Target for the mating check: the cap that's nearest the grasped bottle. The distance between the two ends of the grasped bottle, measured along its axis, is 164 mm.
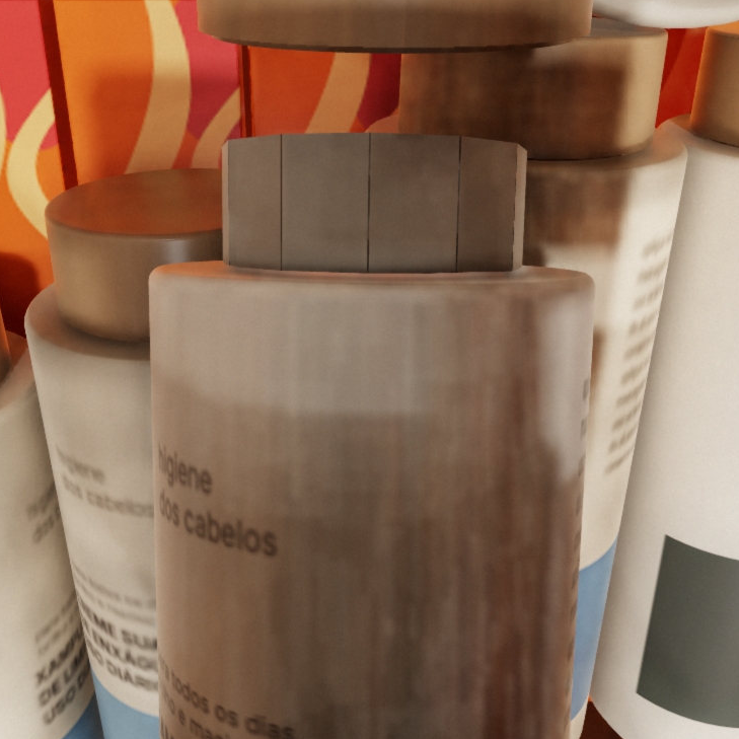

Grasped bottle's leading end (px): [373, 147]
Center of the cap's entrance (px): [393, 33]
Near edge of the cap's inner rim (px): [394, 52]
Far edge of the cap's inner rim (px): [392, 19]
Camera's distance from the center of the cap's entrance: 11.2 cm
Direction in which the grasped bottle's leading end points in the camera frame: [0.02, -0.99, -0.16]

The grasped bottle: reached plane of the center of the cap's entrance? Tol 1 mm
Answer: No
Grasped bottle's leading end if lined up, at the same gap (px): [390, 155]
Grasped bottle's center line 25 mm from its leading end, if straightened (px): [371, 324]

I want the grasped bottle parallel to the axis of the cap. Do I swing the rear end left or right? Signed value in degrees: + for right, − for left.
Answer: 0

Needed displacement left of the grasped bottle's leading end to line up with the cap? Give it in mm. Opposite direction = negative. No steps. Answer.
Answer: -2

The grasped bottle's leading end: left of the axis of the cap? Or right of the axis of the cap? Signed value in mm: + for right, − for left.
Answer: -2

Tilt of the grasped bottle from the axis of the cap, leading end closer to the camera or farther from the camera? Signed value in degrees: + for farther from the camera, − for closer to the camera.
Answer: 16

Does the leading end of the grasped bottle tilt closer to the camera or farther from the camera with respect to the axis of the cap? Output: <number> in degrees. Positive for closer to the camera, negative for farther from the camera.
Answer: -16

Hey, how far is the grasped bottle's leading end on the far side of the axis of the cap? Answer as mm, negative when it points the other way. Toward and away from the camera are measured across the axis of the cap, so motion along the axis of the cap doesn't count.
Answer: 4

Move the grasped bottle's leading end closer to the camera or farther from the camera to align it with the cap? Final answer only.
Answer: Closer
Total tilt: 16°
